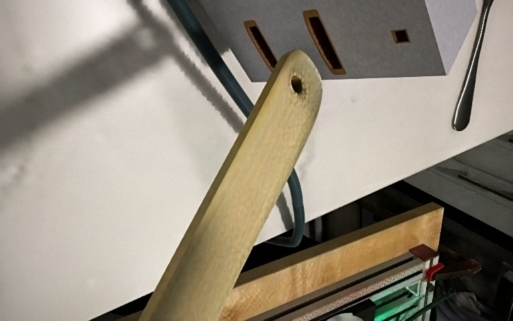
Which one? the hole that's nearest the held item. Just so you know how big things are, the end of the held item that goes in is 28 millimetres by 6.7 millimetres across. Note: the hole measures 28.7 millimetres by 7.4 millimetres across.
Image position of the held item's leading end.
[308, 64]
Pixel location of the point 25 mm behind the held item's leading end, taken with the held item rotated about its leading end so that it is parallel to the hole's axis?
[281, 105]
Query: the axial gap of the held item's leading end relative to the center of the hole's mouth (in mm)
14
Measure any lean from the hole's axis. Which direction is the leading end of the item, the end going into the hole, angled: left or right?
left
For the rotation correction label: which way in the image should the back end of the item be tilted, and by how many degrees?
Left, 6°
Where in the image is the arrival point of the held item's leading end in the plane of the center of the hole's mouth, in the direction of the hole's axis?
[322, 44]
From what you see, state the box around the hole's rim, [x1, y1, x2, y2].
[307, 16, 341, 69]
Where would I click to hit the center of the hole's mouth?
[323, 44]
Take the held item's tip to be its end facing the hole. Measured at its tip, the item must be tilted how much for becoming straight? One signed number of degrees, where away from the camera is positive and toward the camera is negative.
-9°
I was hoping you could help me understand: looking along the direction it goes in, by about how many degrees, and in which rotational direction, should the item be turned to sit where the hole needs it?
7° clockwise
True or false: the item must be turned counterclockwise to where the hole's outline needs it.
False
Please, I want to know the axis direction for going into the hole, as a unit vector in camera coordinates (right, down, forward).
[0.50, -0.75, 0.42]
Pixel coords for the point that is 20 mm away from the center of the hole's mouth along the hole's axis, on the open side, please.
[303, 74]
